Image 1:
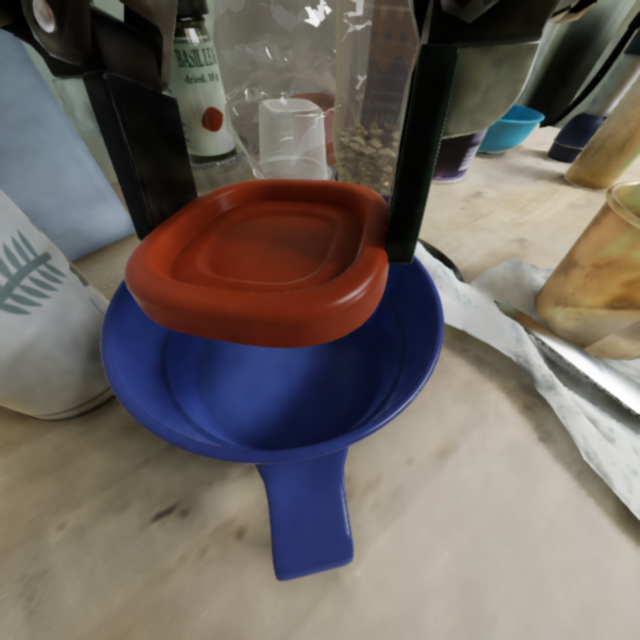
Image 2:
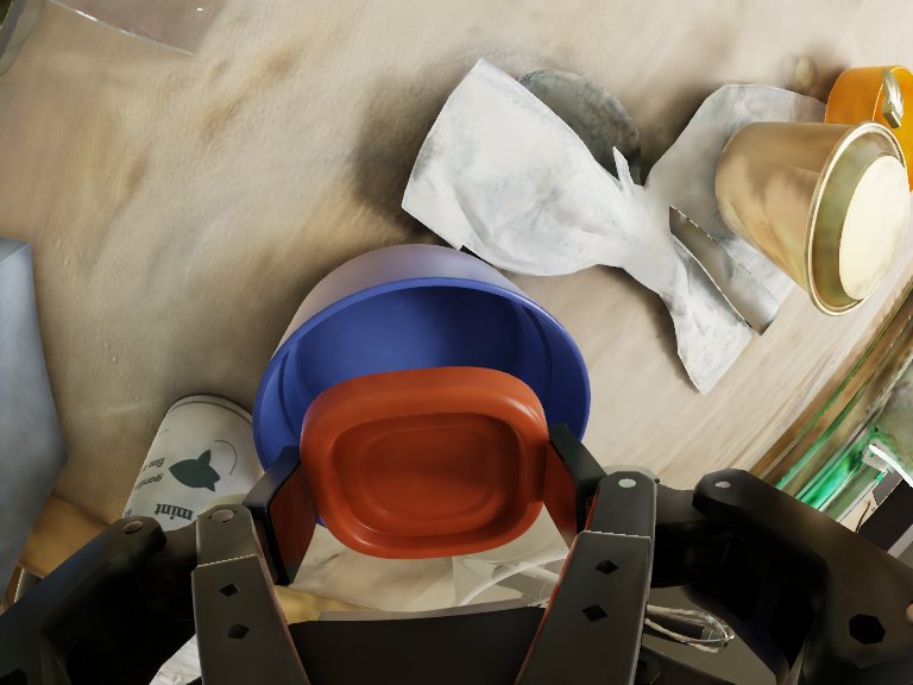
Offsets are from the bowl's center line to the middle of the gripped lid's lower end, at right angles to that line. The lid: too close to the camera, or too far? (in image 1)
Too far
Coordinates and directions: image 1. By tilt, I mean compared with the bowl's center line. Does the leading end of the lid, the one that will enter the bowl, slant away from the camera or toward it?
toward
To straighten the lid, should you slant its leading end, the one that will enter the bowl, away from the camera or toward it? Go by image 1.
away
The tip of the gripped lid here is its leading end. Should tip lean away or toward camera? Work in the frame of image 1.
away
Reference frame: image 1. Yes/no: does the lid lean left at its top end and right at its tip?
yes
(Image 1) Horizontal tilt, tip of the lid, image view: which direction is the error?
Right
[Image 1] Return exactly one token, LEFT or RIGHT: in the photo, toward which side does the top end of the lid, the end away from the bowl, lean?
LEFT
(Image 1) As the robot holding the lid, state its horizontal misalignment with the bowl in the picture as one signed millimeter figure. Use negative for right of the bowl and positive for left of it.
+1.4 mm
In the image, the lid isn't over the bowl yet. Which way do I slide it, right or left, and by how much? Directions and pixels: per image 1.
Right, 1.4 mm
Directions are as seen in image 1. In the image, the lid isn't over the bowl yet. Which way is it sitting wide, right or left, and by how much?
Left, 1.4 mm
